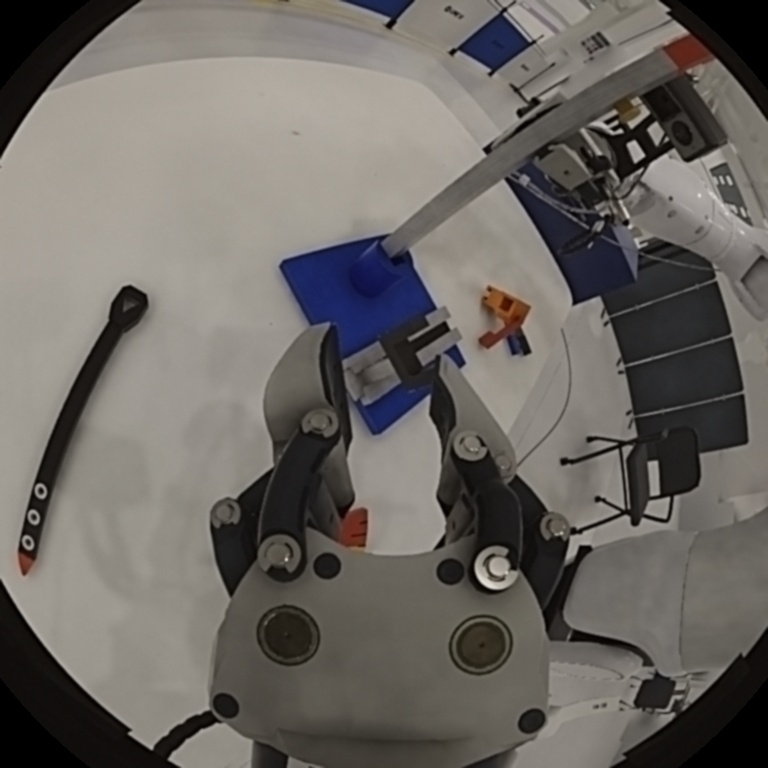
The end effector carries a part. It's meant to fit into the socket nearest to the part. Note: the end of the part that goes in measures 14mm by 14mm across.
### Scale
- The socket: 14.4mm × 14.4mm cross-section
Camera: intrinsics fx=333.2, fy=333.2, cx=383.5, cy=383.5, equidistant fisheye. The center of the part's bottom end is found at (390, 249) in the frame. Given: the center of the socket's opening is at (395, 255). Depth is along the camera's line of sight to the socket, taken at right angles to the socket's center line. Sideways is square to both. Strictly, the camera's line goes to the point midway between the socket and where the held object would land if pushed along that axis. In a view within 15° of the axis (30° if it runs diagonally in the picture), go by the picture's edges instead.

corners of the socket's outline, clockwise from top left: (384, 249), (397, 246), (406, 262), (394, 266)

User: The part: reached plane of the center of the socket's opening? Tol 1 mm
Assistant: yes
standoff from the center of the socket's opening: 1 mm
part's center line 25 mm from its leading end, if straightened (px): (411, 232)
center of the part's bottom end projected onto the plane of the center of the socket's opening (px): (389, 250)

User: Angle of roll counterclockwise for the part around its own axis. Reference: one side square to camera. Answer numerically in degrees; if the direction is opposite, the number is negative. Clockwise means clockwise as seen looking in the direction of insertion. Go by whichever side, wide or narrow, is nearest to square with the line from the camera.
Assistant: -16.1

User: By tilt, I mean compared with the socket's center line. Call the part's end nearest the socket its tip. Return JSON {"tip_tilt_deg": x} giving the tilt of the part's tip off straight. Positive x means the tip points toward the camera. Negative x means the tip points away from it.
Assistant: {"tip_tilt_deg": 1.9}

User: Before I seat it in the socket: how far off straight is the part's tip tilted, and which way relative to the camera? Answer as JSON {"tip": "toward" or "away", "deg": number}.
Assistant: {"tip": "toward", "deg": 1.9}
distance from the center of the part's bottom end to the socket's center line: 6 mm
